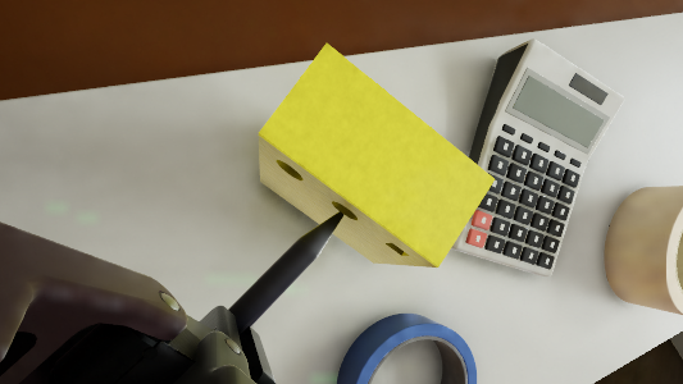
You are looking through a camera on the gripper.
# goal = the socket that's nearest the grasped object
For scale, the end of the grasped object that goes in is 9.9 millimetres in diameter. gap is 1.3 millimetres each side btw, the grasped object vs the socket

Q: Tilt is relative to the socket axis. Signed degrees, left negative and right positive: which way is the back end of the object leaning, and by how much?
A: -9°

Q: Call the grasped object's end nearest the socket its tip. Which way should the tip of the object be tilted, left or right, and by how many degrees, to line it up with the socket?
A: Left, 9 degrees

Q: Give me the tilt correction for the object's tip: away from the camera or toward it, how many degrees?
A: Toward the camera, 8°

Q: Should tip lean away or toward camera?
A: toward

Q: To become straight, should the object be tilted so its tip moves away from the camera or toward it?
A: It should be tilted so its tip moves toward the camera.
